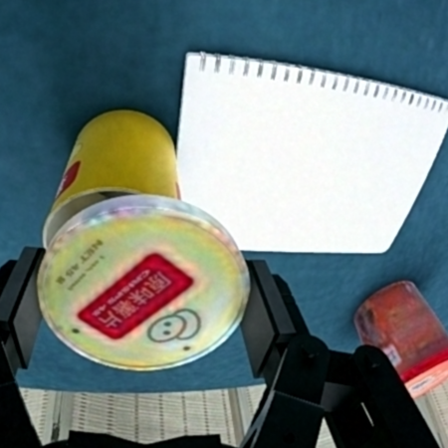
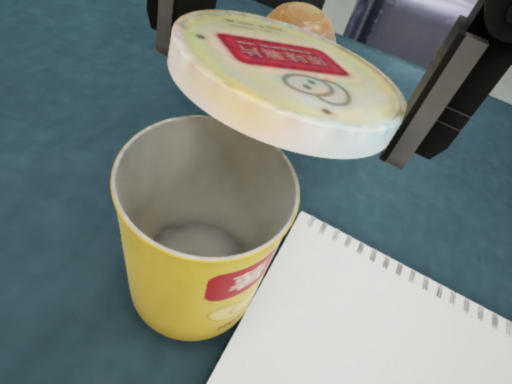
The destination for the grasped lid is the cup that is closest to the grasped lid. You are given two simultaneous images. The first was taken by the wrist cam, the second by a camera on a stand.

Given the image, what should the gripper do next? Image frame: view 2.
Tilt the grasped lid's back end 4° left and 11° towards the camera, pivoting on its leading end. Move the grasped lid 17 mm left and 12 mm towards the camera. Then slide it straight on.

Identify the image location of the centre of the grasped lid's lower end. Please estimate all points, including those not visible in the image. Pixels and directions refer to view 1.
(143, 288)

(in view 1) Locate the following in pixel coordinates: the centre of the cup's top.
(115, 249)

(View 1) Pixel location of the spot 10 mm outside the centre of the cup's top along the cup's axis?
(114, 265)

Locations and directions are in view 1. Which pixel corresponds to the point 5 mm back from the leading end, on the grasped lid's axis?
(143, 297)

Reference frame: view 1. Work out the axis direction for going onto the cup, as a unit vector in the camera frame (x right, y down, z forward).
[-0.04, -0.57, 0.82]

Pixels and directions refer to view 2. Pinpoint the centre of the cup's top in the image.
(210, 177)

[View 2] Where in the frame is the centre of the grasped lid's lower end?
(284, 86)

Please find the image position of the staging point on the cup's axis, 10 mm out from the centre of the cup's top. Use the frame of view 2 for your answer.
(213, 157)

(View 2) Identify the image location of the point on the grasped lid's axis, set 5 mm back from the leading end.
(290, 71)

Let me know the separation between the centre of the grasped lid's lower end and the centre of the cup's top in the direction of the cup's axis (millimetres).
36 mm

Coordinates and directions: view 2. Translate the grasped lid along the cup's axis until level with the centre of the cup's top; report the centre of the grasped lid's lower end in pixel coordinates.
(260, 164)

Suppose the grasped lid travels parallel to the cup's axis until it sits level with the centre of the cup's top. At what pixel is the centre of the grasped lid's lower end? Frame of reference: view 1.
(143, 222)
